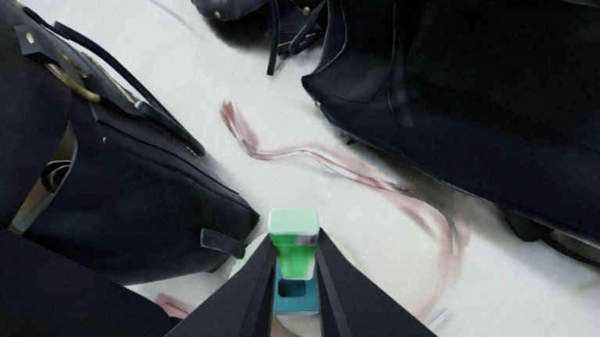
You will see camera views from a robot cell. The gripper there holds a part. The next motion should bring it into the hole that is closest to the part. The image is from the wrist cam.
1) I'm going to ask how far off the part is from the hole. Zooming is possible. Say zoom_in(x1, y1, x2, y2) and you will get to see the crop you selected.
zoom_in(250, 207, 380, 337)
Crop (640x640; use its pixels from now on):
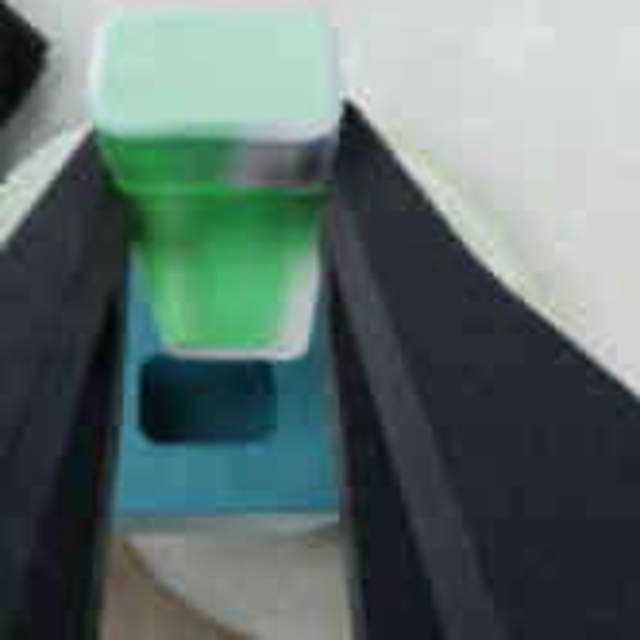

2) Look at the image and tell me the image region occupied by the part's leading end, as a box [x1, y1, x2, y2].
[162, 274, 309, 361]

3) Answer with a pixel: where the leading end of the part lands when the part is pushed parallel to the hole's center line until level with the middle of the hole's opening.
[206, 347]

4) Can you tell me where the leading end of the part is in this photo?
[236, 316]

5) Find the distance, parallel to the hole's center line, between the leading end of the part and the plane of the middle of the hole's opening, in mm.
Hard to tell when looking along the axis: roughly 3 to 23 mm. A side view would settle it.

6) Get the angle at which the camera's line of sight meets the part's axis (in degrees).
12

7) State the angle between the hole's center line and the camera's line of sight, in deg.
15

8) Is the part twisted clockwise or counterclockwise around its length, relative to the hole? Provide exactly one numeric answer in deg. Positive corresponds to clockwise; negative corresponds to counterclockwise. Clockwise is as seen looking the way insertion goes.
3

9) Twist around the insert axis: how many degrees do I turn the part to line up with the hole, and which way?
3°, counterclockwise

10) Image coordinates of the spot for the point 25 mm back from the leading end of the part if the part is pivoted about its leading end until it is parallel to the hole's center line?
[282, 269]

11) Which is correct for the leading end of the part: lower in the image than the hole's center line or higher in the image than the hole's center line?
Higher

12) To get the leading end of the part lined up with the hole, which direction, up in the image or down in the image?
Down

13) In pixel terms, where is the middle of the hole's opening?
[208, 398]
